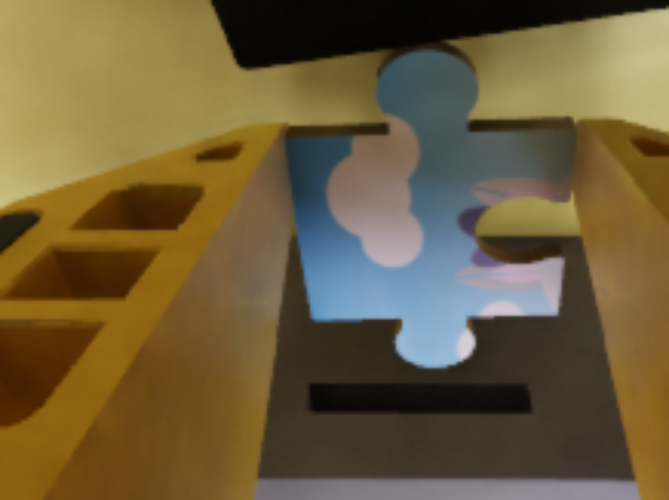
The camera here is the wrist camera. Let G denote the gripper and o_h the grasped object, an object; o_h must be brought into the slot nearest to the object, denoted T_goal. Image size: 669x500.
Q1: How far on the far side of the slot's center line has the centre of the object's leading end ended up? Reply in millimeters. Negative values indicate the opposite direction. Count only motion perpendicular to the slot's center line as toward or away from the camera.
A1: -3.7

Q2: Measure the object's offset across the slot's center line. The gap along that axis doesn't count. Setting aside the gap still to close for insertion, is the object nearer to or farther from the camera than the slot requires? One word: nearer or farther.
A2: nearer

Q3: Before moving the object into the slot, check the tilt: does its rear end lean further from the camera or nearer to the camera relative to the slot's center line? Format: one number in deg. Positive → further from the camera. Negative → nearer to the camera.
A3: -1

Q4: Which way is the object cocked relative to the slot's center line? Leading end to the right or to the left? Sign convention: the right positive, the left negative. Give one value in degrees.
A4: +2

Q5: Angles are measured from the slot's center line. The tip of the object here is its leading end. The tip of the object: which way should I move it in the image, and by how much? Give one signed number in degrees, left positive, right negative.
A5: 2°

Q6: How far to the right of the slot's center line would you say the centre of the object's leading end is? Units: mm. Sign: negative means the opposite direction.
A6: +3.1

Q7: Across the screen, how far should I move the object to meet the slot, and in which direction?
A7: 3.1 mm to the left

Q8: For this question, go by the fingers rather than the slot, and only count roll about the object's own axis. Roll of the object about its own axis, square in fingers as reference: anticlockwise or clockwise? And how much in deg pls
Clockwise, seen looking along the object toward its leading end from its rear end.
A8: anticlockwise, 1°

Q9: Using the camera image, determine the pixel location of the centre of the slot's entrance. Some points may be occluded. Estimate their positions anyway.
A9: [418, 398]

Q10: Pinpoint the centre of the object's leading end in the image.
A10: [435, 360]

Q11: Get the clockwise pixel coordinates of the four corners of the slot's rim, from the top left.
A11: [308, 383], [528, 384], [533, 413], [305, 412]

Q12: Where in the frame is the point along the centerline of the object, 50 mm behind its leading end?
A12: [429, 157]

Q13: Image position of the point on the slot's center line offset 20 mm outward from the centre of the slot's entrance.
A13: [418, 336]

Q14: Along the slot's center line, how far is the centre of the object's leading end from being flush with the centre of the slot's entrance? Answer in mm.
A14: 19.0 mm

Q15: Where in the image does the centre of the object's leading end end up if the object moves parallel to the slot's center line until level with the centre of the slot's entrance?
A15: [433, 419]

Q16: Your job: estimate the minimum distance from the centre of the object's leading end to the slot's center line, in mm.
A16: 4.9 mm
